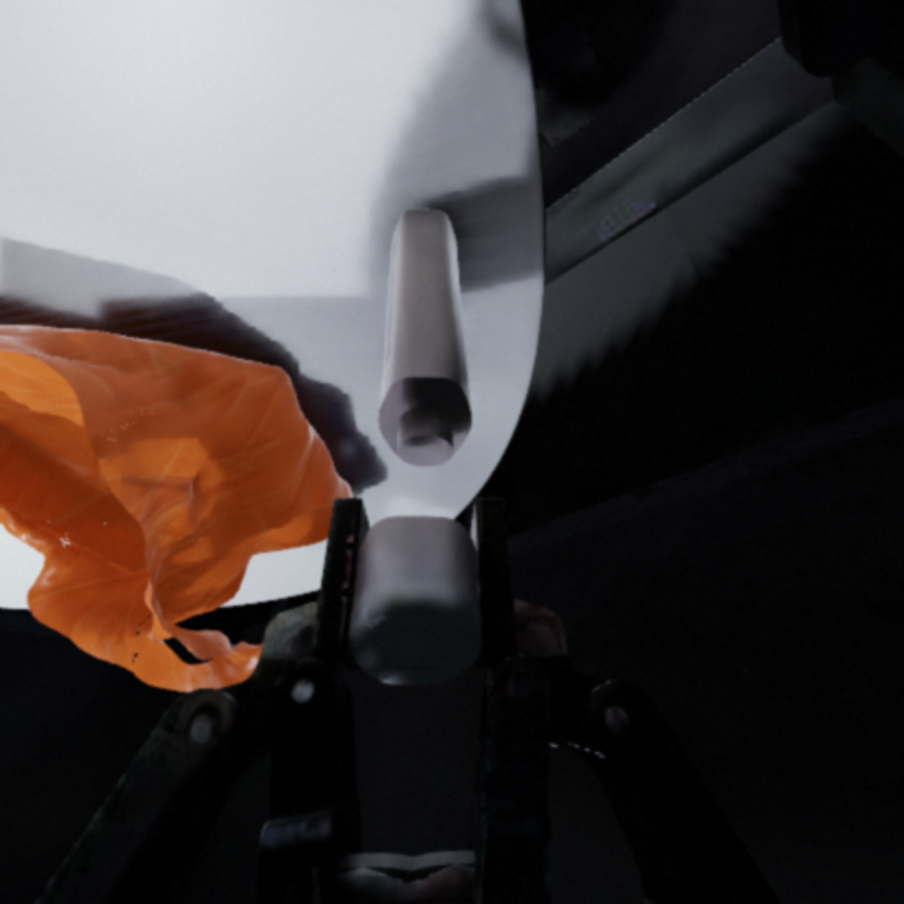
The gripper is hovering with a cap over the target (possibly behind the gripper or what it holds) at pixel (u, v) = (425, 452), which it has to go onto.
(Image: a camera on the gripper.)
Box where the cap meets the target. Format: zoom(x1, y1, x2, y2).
zoom(260, 330, 700, 770)
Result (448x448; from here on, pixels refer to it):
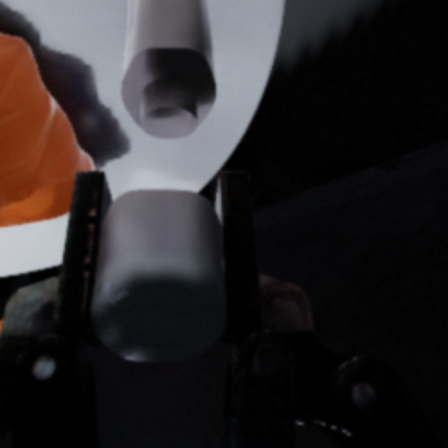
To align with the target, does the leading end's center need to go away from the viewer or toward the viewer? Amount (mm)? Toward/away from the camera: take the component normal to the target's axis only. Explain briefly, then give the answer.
Leading end at (161, 243), target at (169, 124)
Gap along the axis ≈ 42.3 mm
Pushed straight on, it lands at (163, 108)
Its miss has a component of 16.3 px toward the viewer
Scale that way ≈ 1.87 px/mm
Offset = 16.3 / 1.87 = 8.7 mm
Final answer: away, 8.7 mm
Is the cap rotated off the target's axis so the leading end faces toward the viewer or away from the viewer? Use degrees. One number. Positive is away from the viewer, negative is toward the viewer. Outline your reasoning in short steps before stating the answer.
If it were straight, the cap would be seen about 69° from end-on
It's seen about 59° from end-on
Its rear end leans 69 - 59 = 10° toward the viewer, so its leading end points away from the viewer
Final answer: +10
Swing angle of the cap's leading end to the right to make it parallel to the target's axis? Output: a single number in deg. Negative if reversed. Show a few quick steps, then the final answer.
Leading end at (161, 243)
20 mm back along its center line: (159, 322)
If it were straight, that would be at (160, 327)
The difference has a component of 1.3 px to the left
At about 4.44 px/mm, that's 1.3 / 4.44 = 0.3 mm
Its rear end leans asin(0.3 / 20) = 1° that way, so its leading end points to the right
Final answer: -1
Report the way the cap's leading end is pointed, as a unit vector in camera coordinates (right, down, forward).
[-0.02, -0.71, 0.70]
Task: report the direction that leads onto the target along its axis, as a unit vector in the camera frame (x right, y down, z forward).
[-0.03, -0.82, 0.57]
